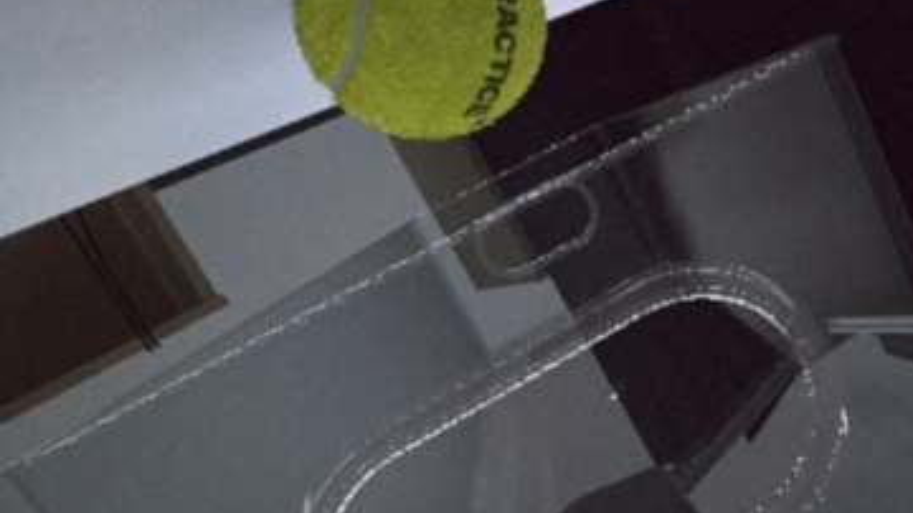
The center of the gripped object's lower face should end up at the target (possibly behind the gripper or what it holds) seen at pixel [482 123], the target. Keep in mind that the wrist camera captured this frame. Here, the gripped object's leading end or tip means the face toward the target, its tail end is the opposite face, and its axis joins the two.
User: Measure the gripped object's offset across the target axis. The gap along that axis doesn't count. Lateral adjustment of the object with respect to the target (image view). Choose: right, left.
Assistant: Right
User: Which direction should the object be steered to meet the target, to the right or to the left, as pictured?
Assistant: It should be steered to the right.
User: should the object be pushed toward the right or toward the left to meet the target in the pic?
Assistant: toward the right
